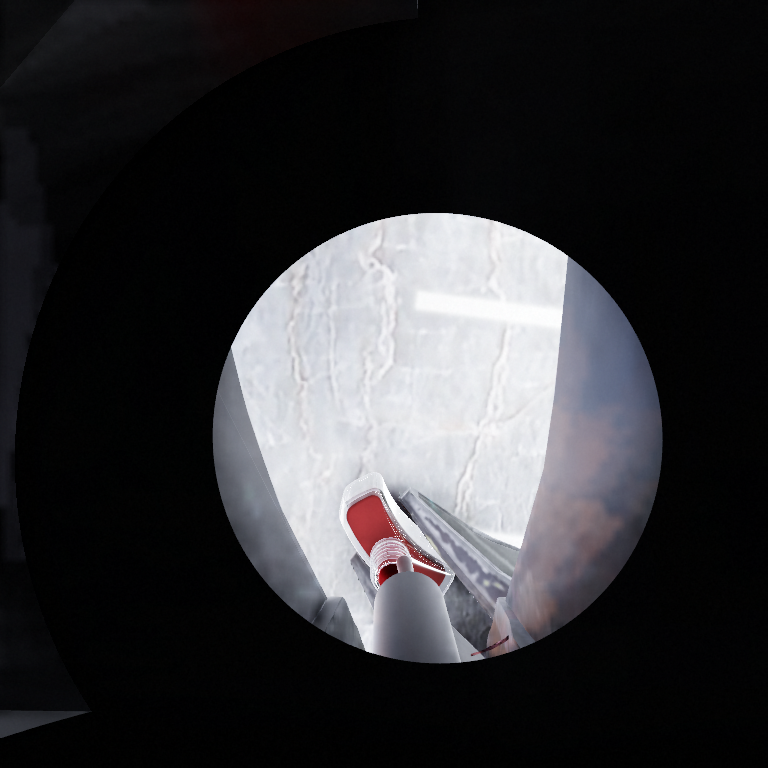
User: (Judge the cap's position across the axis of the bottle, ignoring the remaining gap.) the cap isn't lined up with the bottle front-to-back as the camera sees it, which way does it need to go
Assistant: back, away from the camera
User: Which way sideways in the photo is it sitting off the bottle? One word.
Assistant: right
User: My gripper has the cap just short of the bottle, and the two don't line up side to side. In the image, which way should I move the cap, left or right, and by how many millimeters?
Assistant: Left, 3.3 mm
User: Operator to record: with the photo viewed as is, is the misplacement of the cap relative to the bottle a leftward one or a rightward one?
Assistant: Rightward
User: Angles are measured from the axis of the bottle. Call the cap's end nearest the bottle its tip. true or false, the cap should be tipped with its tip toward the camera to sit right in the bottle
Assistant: true
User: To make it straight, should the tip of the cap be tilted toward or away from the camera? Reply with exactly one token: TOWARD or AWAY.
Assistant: TOWARD
